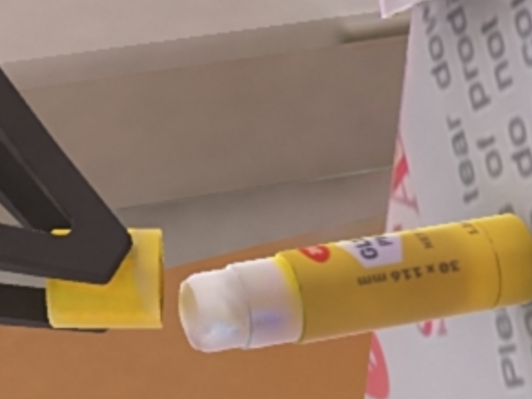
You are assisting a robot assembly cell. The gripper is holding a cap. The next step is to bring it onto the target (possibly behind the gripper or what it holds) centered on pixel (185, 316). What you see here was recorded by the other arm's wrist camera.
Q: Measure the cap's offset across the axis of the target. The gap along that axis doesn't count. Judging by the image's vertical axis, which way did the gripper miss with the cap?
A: Up
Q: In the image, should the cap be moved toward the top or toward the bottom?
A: Bottom
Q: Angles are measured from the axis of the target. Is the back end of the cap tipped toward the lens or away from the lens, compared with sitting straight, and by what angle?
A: Away from the lens, 18°
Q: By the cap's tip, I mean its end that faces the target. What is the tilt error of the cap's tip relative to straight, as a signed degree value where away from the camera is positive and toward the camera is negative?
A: -18°
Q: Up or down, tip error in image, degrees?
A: Down 10°
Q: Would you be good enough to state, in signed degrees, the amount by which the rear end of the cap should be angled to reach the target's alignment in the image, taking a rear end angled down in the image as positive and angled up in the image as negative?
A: +10°
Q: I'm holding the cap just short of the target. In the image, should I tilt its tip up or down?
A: Up
